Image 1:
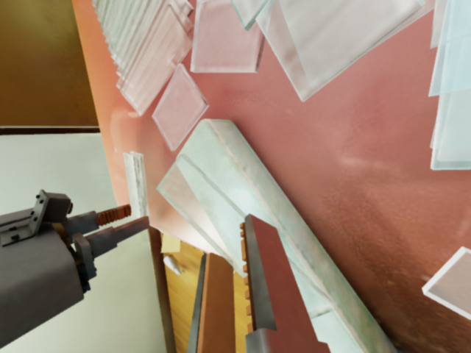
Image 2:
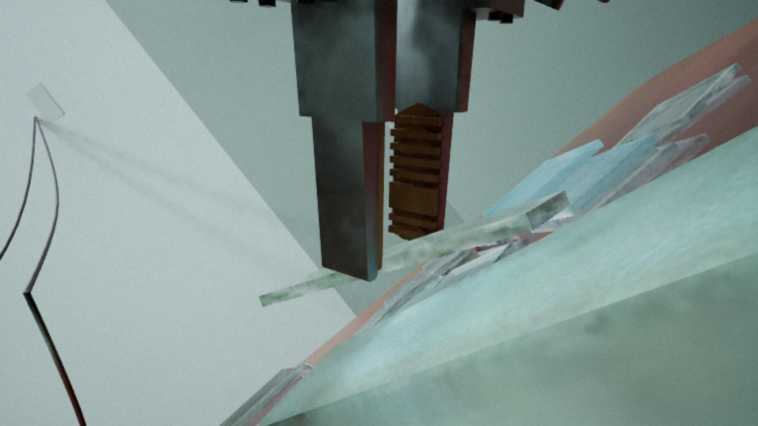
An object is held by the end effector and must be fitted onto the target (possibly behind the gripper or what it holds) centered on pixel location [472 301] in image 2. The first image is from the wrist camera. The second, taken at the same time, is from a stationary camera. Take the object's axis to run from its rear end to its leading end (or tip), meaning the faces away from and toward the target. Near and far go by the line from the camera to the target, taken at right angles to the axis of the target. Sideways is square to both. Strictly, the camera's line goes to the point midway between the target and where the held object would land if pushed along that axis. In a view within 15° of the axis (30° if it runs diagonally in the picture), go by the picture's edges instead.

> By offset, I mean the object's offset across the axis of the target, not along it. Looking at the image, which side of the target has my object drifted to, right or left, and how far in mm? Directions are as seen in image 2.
Left, 9.8 mm
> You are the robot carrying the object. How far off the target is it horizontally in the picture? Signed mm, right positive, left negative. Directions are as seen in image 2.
-9.8 mm
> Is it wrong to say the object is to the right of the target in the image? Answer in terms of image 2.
Yes
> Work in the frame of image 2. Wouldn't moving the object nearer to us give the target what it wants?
Yes
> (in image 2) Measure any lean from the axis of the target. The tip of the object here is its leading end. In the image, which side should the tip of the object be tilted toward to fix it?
Right
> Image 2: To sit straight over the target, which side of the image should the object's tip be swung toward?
Right
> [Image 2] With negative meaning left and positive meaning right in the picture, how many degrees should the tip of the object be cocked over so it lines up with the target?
17.6°
